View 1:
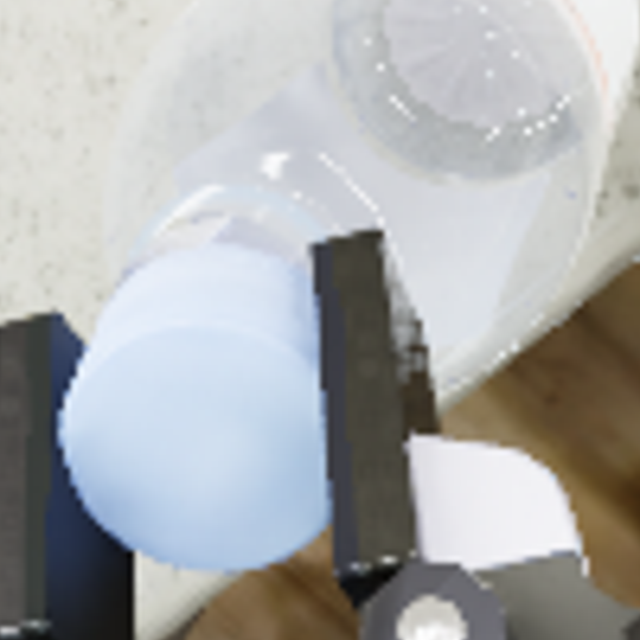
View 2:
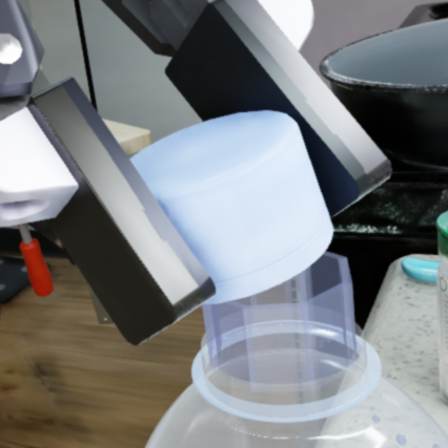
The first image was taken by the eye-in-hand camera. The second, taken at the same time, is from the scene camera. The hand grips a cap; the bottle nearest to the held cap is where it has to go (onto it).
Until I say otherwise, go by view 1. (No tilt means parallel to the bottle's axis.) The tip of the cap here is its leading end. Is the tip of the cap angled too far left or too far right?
Too far left

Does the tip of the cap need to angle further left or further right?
Further right

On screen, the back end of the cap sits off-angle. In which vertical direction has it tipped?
Down

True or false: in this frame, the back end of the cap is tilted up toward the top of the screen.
False

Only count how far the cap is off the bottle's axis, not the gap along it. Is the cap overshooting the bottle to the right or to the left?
right
